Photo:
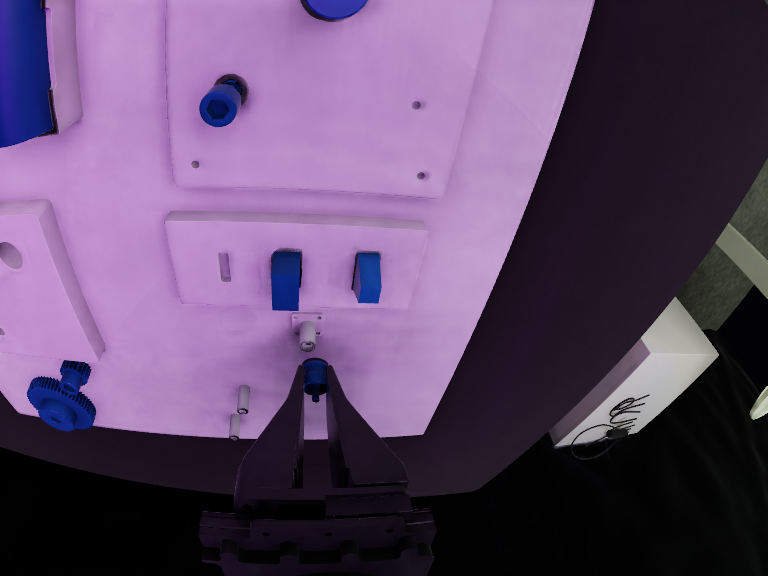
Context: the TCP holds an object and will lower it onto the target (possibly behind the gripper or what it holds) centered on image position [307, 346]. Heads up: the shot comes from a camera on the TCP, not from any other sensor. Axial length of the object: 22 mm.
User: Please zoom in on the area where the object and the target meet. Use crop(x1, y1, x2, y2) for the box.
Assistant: crop(250, 320, 350, 420)
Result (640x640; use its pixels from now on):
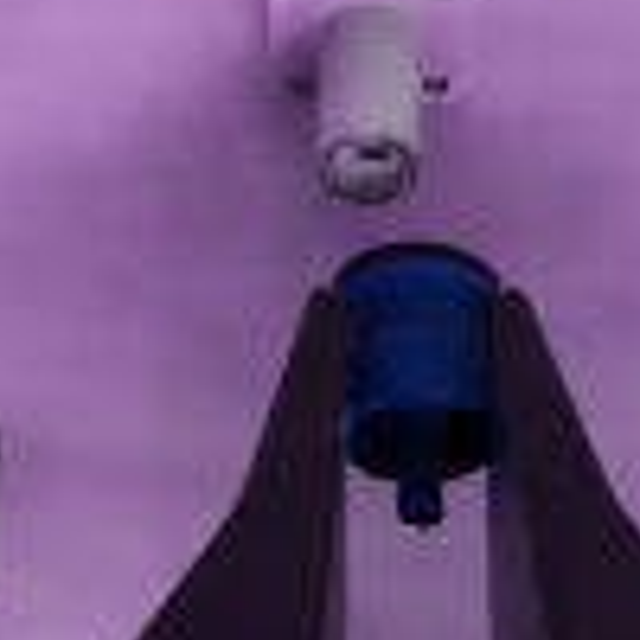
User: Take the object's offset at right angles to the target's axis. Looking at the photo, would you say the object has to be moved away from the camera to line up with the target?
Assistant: No
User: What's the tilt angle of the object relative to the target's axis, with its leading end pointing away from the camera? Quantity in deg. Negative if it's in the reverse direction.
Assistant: 0
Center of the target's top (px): (369, 172)
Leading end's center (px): (416, 291)
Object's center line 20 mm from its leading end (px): (420, 498)
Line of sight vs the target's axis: 50°
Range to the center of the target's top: 20.8 cm
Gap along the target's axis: 8.4 mm
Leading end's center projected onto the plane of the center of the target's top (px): (413, 211)
